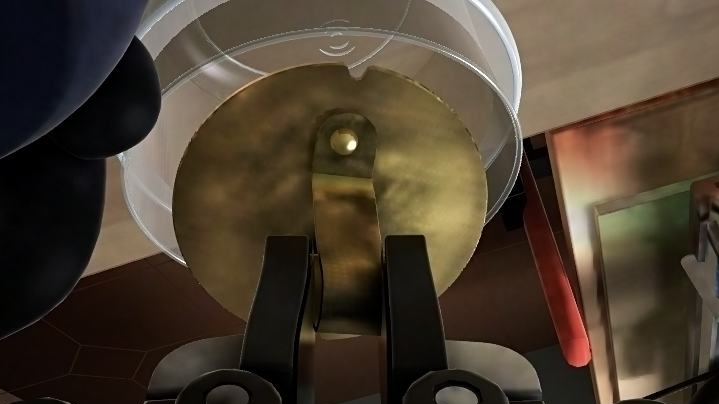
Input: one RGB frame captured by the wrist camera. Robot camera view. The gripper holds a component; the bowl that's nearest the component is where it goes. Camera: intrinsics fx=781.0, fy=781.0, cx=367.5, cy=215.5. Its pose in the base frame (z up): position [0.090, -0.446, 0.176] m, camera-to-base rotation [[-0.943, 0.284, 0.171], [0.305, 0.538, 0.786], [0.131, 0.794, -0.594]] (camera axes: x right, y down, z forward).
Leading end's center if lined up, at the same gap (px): (336, 251)
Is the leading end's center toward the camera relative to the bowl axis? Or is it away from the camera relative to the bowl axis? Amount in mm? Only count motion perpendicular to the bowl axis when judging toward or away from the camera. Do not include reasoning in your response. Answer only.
Toward, 14 mm
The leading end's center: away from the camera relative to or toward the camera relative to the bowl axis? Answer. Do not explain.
Toward
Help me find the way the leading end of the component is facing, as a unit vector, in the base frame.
[0.13, 0.38, -0.91]
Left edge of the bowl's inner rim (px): (134, 211)
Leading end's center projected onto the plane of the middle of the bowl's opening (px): (324, 145)
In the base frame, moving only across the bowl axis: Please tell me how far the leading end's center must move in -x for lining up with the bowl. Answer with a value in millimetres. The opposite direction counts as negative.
-4
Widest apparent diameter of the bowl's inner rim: 390 px
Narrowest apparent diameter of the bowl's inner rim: 250 px
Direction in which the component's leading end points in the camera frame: [-0.13, -0.48, 0.87]
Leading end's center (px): (333, 210)
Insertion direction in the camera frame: [-0.13, -0.79, 0.59]
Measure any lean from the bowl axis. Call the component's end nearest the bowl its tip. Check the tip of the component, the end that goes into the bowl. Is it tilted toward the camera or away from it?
Away from it
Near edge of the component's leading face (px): (311, 60)
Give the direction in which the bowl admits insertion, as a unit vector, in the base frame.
[0.00, 0.00, -1.00]
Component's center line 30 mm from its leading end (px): (349, 301)
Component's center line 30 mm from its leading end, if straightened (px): (351, 351)
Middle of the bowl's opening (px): (327, 186)
